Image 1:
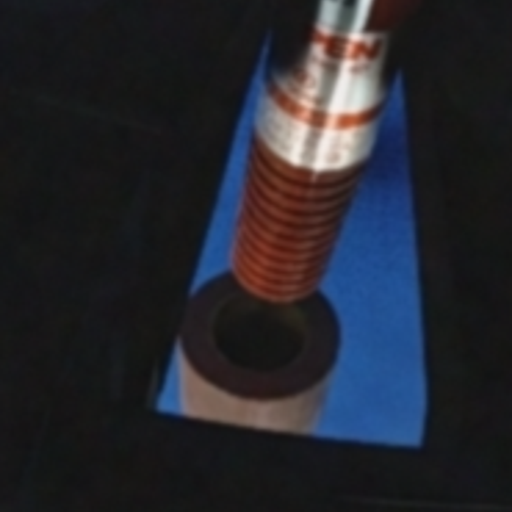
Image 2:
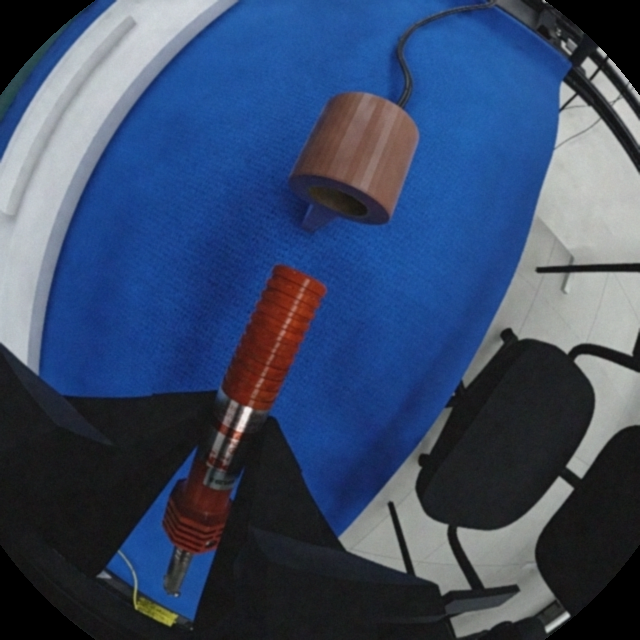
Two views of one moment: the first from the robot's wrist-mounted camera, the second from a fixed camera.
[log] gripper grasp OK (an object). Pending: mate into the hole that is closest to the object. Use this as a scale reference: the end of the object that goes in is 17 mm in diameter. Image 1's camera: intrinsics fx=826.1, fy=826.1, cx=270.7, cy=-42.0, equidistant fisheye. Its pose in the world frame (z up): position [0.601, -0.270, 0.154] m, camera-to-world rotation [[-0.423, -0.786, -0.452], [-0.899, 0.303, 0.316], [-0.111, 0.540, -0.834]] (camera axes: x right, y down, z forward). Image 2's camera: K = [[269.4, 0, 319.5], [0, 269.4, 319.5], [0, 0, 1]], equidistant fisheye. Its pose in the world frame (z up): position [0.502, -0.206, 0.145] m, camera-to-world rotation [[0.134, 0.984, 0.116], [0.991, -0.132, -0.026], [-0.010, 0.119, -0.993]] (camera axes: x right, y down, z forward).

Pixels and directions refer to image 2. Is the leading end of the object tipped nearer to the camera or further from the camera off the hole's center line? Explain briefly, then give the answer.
Leading end at (301, 275)
50 mm back along its center line: (234, 422)
If it were straight, that would be at (248, 422)
The difference has a component of 6.4 px nearer to the camera
At about 1.63 px/mm, that's 6.4 / 1.63 = 3.9 mm
Its back end leans asin(3.9 / 50) = 4° that way, so its leading end points further from the camera
Final answer: Further
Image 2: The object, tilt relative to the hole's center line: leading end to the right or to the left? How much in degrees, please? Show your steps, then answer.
Leading end at (301, 275)
50 mm back along its center line: (234, 422)
If it were straight, that would be at (248, 422)
The difference has a component of 12.9 px to the left
At about 3.1 px/mm, that's 12.9 / 3.1 = 4.2 mm
Its back end leans asin(4.2 / 50) = 5° that way, so its leading end points to the right
Final answer: 5° right
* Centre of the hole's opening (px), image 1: (260, 329)
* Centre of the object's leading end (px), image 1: (278, 261)
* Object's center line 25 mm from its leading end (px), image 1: (301, 179)
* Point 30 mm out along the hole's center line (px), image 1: (269, 240)
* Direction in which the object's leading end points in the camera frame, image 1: [-0.13, 0.77, 0.62]
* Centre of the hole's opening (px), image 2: (338, 202)
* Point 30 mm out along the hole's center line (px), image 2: (300, 296)
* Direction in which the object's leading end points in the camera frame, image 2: [0.43, -0.90, -0.03]
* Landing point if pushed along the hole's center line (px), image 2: (332, 199)
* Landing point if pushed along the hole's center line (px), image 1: (269, 330)
